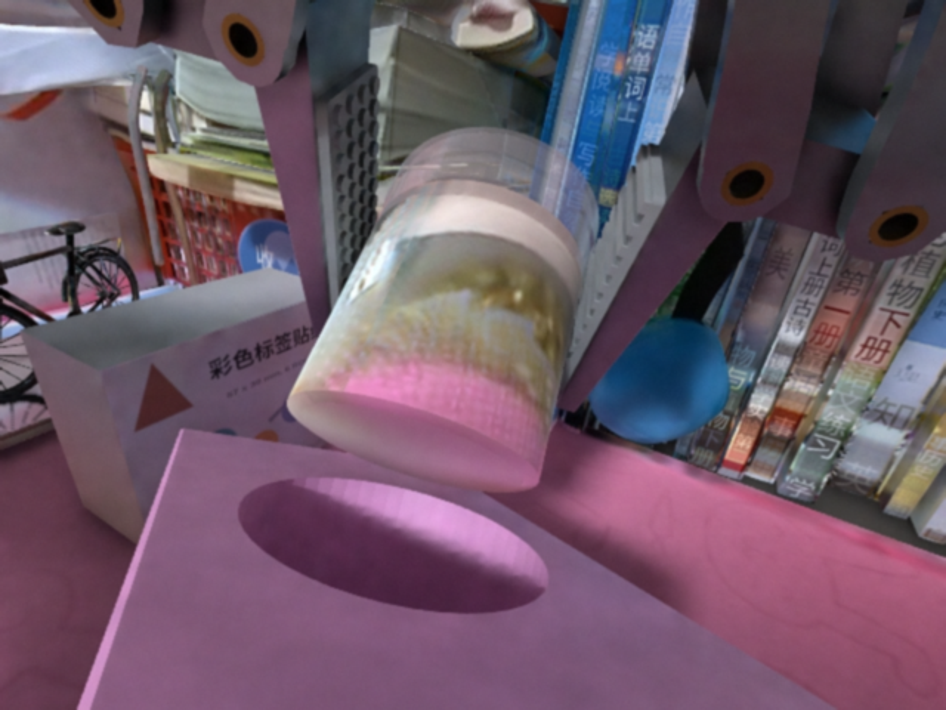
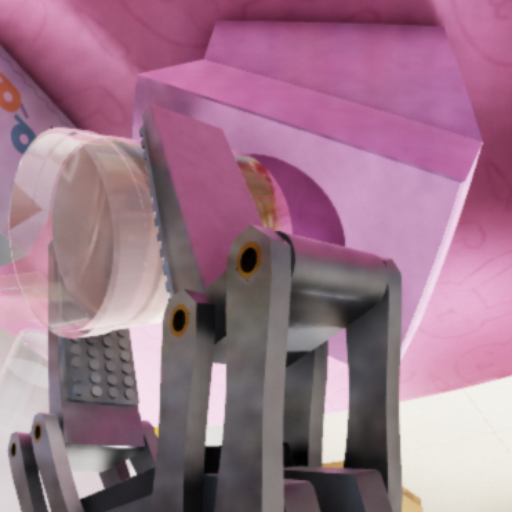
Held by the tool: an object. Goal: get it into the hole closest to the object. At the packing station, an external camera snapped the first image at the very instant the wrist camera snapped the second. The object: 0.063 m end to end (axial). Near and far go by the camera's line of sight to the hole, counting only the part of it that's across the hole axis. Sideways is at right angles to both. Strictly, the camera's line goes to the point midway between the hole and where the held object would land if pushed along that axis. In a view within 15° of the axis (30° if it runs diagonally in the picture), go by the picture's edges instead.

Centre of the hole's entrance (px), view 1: (398, 526)
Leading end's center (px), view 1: (408, 453)
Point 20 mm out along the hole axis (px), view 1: (425, 416)
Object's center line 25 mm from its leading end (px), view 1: (446, 347)
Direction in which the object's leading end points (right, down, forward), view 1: [-0.28, 0.86, -0.44]
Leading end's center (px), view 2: (226, 228)
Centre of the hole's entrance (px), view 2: (264, 231)
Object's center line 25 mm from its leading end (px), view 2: (167, 230)
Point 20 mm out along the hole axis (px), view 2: (234, 254)
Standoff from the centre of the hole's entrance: 11.5 mm
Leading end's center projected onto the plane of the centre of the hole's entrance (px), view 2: (244, 216)
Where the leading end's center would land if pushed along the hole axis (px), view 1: (393, 510)
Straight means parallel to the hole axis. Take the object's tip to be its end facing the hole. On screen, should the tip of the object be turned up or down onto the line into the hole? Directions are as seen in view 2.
up
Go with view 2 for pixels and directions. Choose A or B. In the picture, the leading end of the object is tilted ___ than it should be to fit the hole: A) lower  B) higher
A
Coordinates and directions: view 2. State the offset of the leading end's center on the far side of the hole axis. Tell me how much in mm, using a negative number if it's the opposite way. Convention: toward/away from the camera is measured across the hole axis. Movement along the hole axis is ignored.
3.2
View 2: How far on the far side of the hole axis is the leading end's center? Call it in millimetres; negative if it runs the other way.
3.2
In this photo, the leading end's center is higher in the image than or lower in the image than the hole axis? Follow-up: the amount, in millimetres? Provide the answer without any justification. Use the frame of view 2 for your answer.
8.1 mm higher
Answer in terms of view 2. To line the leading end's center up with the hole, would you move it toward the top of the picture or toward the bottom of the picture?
Down
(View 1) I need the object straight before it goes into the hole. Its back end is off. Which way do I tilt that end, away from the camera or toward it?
Toward the camera.
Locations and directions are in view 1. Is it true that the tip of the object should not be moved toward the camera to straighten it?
Yes
